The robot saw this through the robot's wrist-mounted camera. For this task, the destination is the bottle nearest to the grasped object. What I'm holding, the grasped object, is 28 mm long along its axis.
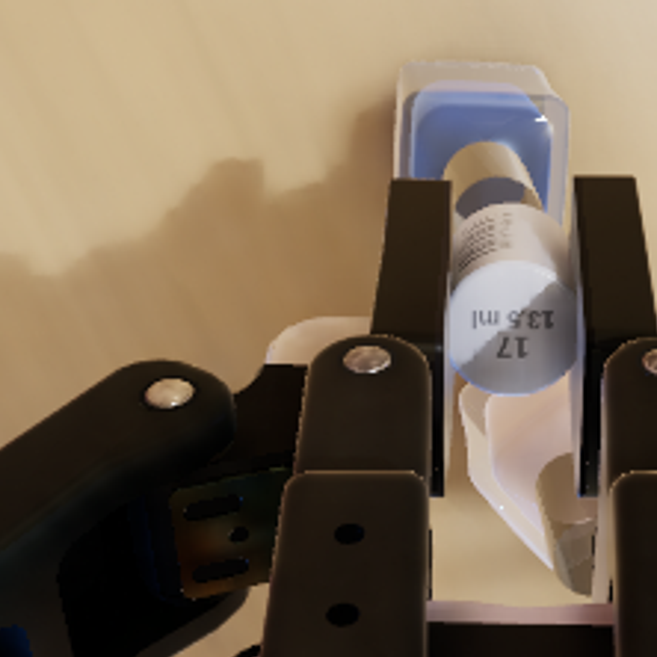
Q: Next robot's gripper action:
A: Tilt the grasped object's rear end 4 degrees right, pivoting on its leading end. Shift the grasped object 3.2 mm to the near side. Then guide it straight on.
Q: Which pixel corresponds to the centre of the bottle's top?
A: [497, 222]
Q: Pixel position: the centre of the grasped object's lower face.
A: [509, 266]
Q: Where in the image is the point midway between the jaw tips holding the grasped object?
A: [511, 253]
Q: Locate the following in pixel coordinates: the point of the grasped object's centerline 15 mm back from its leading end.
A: [511, 299]
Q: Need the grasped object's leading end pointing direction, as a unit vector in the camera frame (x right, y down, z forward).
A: [0.02, -0.29, 0.96]
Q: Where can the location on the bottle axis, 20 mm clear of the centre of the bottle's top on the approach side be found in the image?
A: [509, 260]
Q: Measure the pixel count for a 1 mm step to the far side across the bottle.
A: 7.0
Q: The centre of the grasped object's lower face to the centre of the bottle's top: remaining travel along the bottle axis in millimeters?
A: Unclear from nearly end-on: about 6 to 27 mm. A look from the side would help.
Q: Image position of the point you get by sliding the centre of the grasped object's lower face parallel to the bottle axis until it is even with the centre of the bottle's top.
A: [502, 243]
